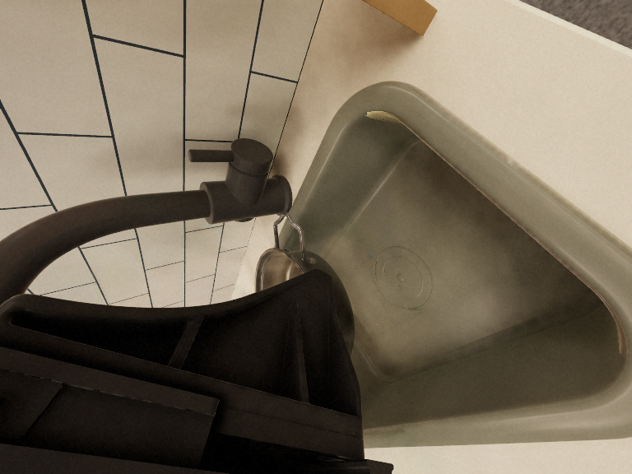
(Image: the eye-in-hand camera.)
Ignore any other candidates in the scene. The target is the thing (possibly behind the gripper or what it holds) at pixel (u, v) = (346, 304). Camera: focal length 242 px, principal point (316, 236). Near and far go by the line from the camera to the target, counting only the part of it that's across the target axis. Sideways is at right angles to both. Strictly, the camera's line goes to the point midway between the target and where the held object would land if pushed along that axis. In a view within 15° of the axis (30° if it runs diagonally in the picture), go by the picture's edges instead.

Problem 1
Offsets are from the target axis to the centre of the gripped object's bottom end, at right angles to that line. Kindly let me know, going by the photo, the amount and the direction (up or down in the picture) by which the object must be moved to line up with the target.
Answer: Down, 8.7 mm
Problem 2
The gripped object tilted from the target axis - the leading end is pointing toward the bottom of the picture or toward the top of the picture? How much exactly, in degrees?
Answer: 4° down
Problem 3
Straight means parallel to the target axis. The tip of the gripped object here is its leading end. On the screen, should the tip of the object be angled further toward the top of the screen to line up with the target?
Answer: Yes
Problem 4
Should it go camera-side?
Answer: Yes.
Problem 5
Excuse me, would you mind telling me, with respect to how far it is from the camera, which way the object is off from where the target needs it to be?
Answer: Too far from the camera
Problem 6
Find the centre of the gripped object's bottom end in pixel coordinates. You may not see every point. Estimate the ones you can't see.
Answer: (316, 305)
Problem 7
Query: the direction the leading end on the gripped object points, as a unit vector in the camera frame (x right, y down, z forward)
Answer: [0.80, -0.14, 0.58]
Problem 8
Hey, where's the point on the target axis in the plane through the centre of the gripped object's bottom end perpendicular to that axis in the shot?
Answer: (339, 308)
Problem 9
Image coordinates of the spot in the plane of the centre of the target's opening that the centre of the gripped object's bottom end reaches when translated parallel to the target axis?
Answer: (323, 302)
